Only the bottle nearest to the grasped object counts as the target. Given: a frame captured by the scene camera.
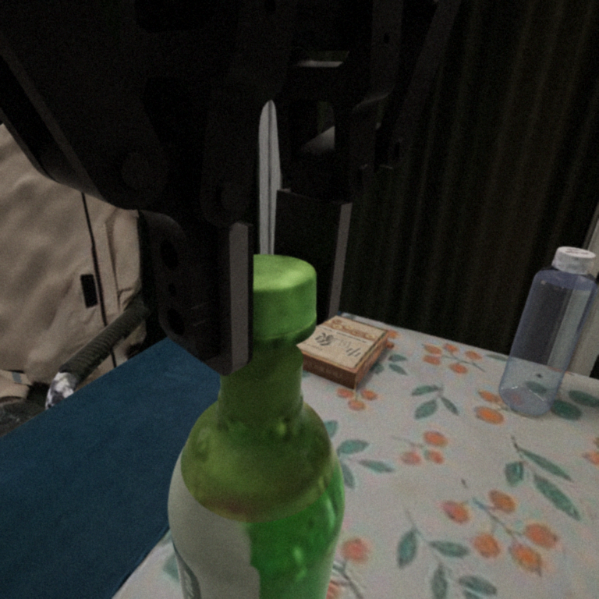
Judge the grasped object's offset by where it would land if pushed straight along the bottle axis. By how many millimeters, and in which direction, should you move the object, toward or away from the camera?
2.0 mm away from the camera
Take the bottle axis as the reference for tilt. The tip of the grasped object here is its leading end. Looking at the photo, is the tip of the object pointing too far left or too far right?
It's pointing too far right.
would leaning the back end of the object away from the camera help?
no
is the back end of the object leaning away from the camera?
yes
